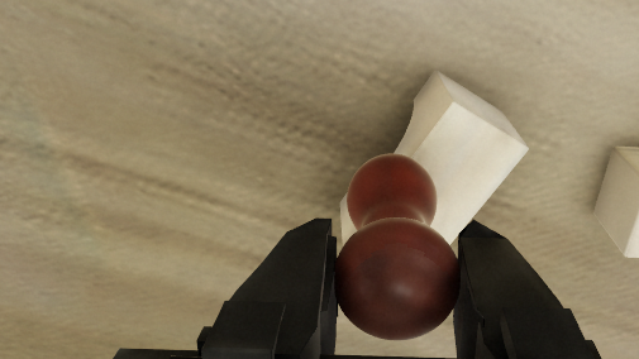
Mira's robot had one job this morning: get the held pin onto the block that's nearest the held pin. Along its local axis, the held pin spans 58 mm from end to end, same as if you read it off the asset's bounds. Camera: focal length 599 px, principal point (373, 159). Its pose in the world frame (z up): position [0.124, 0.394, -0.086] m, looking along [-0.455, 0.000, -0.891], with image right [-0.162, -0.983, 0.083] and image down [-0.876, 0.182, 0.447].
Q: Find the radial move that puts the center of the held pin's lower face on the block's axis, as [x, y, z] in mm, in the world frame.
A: [-11.4, -12.5, 0.0]
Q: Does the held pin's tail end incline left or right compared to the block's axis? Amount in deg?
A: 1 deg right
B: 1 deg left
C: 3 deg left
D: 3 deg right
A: C
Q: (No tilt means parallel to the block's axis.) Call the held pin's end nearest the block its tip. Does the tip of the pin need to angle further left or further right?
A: Further left
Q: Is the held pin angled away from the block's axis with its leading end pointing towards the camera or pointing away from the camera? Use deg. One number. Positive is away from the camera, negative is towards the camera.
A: 6
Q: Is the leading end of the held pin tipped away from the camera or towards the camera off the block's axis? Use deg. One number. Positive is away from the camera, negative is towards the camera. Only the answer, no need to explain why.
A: 6
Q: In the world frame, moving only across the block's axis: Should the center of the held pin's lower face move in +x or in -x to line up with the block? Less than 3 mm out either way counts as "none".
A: -x
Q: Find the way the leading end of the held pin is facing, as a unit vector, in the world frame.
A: [-0.10, -0.07, -0.99]
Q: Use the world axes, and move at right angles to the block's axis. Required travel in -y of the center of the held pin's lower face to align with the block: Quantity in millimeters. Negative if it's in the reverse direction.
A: 12
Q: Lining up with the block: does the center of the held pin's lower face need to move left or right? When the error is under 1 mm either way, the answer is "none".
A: Right
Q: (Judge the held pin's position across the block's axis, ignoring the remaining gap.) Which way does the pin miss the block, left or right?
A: left
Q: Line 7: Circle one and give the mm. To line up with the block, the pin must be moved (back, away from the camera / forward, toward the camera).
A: Back, away from the camera, 13 mm
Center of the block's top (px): (433, 201)
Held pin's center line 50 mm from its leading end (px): (397, 286)
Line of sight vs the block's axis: 32 deg
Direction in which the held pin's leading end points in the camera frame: [0.00, -0.37, 0.93]
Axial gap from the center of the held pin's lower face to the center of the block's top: 8 mm
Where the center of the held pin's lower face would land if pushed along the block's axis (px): (388, 177)
